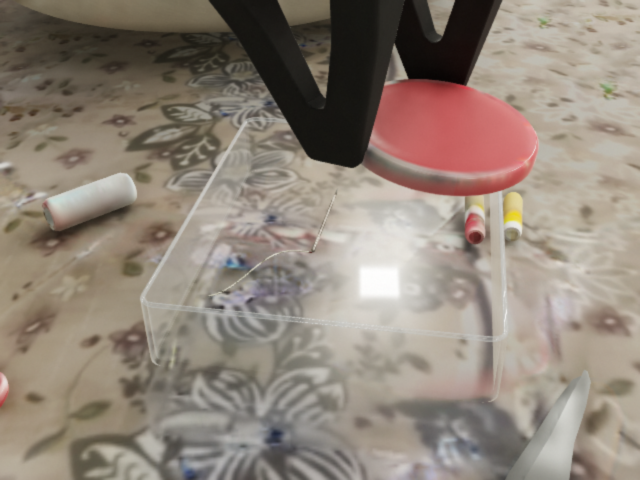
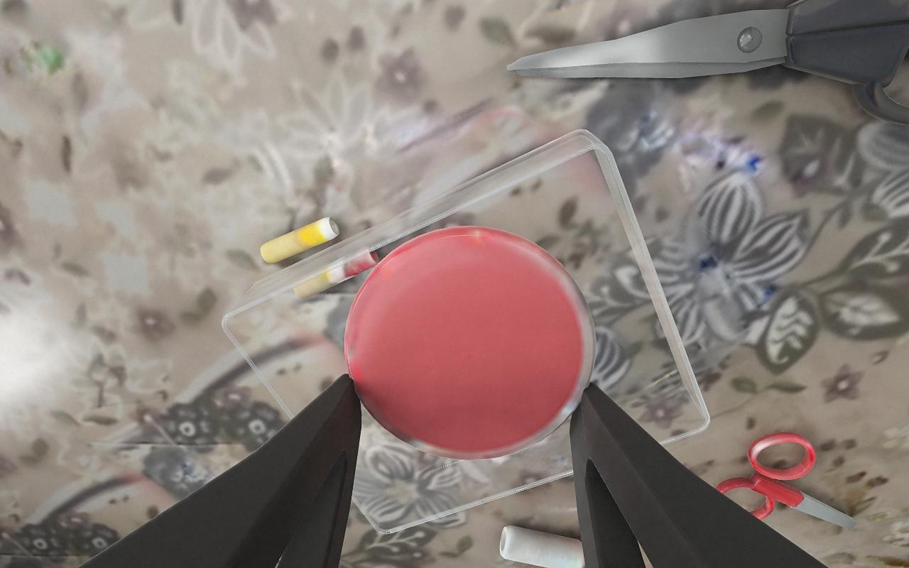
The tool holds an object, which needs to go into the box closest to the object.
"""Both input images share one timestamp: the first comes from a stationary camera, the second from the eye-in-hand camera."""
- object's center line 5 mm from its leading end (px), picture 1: [440, 124]
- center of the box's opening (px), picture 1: [347, 203]
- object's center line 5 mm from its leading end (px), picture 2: [469, 354]
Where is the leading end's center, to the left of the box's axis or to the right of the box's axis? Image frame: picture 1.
right
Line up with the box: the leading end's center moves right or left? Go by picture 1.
left
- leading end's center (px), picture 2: [469, 343]
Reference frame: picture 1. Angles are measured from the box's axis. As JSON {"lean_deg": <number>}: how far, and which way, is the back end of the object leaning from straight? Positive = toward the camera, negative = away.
{"lean_deg": 4}
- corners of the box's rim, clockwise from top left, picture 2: [219, 321], [603, 142], [709, 426], [381, 534]
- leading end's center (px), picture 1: [436, 142]
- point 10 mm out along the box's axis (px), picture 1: [347, 172]
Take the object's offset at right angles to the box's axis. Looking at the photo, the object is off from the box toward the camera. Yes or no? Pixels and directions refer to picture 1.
Yes
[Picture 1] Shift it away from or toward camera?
Away
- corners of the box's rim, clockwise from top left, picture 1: [247, 118], [496, 133], [505, 339], [139, 302]
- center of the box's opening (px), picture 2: [471, 375]
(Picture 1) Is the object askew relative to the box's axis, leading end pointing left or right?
left
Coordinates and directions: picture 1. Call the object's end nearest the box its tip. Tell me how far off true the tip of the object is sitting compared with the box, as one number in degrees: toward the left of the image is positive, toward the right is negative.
6°
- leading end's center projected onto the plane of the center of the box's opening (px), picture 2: [471, 286]
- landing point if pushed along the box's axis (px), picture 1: [429, 232]
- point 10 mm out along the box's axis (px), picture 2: [470, 399]
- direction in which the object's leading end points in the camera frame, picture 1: [-0.09, 0.78, 0.62]
